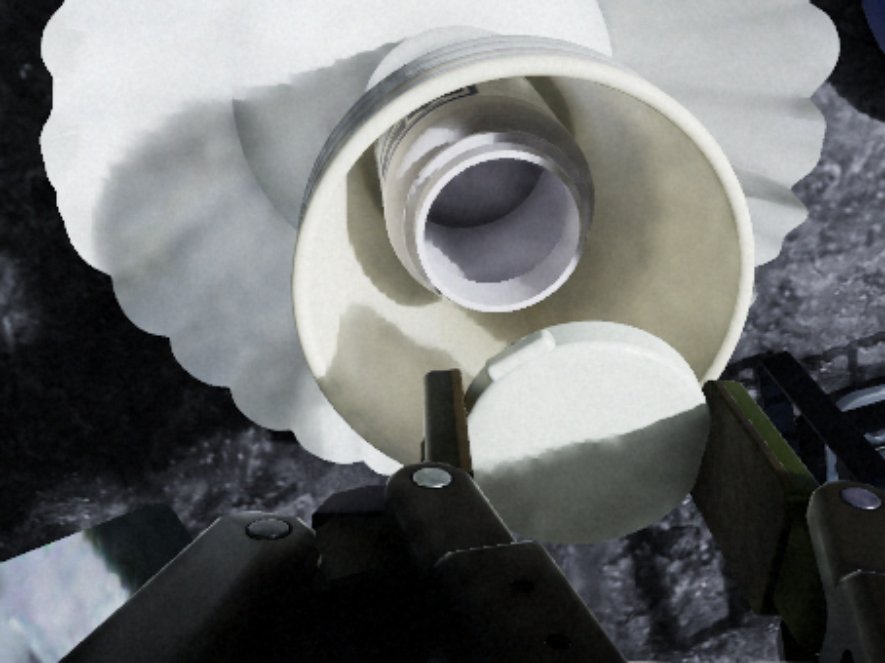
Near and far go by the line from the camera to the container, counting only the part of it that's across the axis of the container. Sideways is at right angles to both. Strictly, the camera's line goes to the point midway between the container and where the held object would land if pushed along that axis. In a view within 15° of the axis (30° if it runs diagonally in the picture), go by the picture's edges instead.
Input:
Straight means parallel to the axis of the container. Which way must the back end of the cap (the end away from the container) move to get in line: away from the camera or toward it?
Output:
Toward it

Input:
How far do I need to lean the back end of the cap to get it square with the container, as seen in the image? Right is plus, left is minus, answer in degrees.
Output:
5°

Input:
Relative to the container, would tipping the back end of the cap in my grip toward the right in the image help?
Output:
Yes

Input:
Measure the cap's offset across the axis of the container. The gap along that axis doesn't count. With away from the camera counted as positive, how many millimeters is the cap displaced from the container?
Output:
18.6 mm

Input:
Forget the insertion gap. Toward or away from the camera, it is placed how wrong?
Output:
Too far away from the camera
